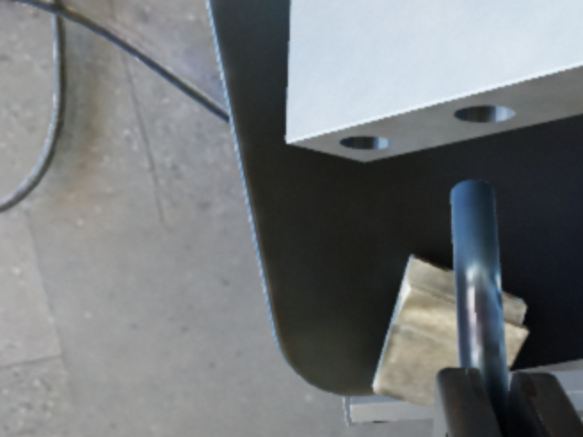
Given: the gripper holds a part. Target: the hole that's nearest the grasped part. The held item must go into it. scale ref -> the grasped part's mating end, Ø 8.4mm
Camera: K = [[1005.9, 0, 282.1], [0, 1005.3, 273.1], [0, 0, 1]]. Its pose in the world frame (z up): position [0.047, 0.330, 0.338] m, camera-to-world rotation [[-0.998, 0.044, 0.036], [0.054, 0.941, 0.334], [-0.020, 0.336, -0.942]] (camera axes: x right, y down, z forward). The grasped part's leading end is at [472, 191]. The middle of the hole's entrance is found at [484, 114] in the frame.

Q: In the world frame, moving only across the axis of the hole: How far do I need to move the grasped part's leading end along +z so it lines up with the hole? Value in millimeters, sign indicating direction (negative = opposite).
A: -1.1
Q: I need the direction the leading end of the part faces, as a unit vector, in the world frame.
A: [-0.07, -0.62, -0.78]
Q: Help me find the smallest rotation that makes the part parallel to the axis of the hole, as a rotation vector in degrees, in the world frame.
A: [-25, 2, 1]
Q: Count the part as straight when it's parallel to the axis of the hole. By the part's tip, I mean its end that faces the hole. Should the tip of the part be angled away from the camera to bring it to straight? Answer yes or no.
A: no
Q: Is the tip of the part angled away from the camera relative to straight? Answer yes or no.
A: yes
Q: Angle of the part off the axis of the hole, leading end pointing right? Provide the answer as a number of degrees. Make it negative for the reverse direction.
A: -3
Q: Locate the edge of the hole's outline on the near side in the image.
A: [484, 105]
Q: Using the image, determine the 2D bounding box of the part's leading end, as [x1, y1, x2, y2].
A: [450, 178, 494, 204]
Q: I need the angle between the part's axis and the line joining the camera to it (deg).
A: 54
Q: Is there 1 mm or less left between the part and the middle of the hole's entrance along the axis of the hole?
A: no
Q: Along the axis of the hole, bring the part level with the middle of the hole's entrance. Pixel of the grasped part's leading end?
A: [473, 112]
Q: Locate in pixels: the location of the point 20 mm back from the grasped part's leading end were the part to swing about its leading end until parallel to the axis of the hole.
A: [470, 293]
